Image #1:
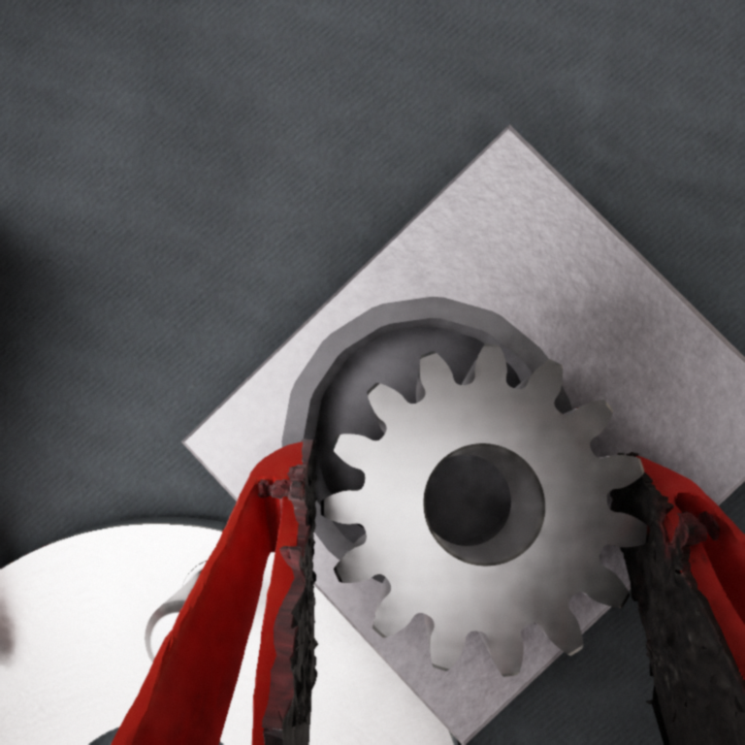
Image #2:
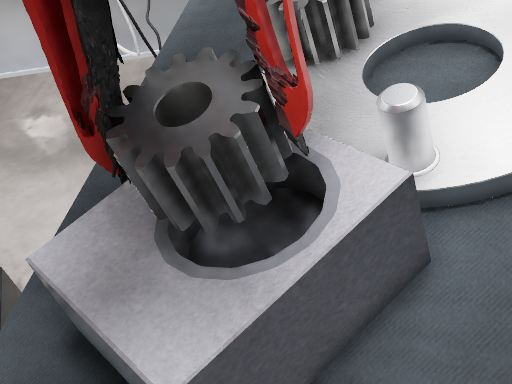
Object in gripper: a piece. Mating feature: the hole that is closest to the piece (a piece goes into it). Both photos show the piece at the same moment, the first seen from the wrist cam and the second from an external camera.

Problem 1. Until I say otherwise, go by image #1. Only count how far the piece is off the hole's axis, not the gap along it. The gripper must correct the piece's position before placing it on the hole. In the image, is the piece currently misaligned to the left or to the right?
To the right
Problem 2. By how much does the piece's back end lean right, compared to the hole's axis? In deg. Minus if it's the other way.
1
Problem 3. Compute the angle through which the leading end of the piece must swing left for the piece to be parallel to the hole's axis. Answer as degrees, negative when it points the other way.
-1
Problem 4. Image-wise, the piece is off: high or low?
Low
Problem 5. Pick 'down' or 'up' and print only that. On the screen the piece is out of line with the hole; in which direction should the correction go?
up
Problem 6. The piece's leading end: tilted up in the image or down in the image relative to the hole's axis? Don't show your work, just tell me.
Down
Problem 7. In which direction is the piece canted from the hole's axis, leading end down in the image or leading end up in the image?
Down
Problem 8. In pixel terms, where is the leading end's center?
(465, 499)
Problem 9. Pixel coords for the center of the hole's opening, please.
(427, 442)
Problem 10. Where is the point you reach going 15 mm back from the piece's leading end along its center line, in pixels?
(475, 501)
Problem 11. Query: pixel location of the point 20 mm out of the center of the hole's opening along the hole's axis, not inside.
(430, 453)
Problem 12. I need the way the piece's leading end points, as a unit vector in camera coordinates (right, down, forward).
[0.05, 0.17, 0.98]
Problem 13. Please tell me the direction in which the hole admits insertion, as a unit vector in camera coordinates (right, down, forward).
[0.06, 0.03, 1.00]
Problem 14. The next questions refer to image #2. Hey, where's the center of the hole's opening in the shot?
(244, 204)
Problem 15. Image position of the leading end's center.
(218, 170)
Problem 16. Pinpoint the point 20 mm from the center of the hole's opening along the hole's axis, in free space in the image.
(220, 147)
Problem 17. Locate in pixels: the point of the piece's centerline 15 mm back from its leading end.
(198, 132)
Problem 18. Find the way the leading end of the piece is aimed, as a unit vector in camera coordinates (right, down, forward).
[0.31, 0.62, 0.73]
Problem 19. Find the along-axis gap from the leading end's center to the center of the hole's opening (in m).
0.0063
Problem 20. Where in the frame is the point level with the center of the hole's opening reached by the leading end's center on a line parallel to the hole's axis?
(225, 186)
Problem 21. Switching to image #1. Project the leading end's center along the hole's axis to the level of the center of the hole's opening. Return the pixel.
(462, 494)
